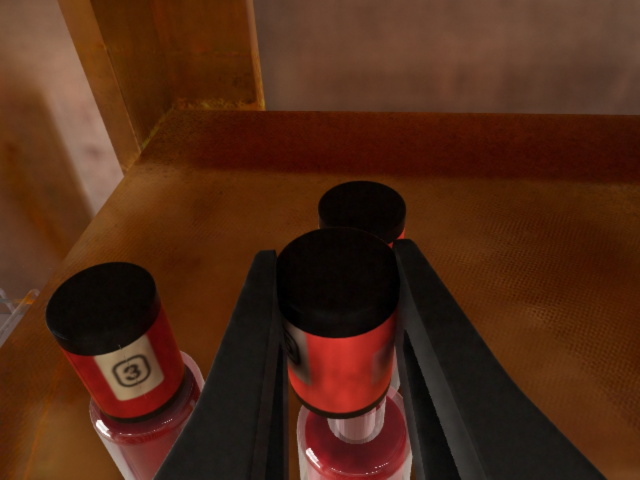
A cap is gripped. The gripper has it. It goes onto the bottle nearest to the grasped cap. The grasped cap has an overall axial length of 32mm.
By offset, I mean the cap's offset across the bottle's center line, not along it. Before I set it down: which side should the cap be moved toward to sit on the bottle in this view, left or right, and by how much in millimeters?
Right, 3.4 millimeters

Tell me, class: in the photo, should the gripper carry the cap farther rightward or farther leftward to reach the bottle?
It should carry it farther rightward.

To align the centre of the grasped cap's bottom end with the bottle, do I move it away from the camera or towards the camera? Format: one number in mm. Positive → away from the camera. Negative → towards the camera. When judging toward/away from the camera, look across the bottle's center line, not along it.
-1.4

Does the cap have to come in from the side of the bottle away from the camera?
Yes

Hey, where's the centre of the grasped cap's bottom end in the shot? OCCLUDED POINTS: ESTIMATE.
[339, 371]

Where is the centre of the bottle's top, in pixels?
[356, 389]

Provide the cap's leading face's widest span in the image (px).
102 px

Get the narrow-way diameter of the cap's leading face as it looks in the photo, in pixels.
88 px

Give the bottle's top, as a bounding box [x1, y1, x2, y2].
[325, 363, 386, 417]

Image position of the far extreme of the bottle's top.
[355, 363]

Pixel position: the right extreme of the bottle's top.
[386, 389]

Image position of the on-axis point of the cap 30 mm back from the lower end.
[336, 273]

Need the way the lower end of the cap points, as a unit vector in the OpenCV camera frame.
[0.05, 0.74, 0.67]

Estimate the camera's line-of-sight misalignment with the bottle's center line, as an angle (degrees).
32°

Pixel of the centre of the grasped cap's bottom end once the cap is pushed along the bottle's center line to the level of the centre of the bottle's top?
[340, 383]

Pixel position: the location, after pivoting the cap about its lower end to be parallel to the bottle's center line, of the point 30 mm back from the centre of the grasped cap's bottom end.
[338, 271]

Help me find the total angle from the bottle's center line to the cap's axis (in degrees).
1°
